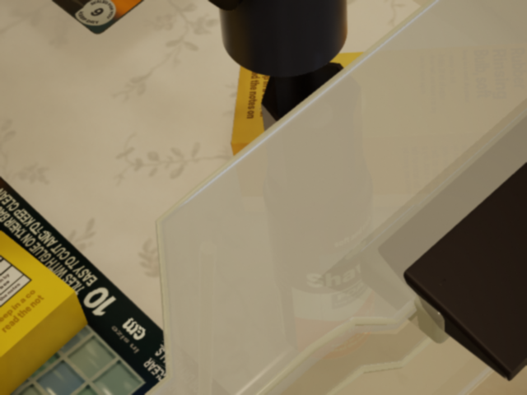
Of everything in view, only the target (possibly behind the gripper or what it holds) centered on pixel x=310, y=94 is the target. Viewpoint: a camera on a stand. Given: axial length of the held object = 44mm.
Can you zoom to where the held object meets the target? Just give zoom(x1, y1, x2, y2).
zoom(110, 0, 390, 280)
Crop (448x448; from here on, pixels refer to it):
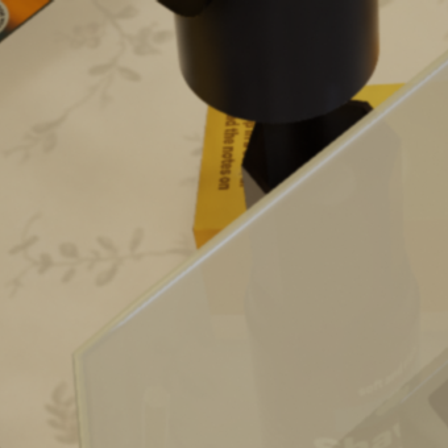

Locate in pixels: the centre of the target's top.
x=320, y=151

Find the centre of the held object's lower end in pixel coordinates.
x=278, y=50

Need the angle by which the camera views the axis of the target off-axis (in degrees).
42

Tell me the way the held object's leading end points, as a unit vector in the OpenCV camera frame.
[0.06, 0.62, 0.79]

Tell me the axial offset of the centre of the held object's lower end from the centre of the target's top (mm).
23.0

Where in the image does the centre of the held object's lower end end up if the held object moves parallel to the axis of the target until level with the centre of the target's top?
x=286, y=140

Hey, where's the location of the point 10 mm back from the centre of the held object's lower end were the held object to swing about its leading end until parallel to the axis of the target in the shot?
x=274, y=8

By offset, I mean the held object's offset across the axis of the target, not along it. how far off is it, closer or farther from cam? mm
farther, 3.2 mm

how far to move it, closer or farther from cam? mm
closer, 3.2 mm

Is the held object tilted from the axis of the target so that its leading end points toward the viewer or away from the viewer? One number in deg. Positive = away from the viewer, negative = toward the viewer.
-1
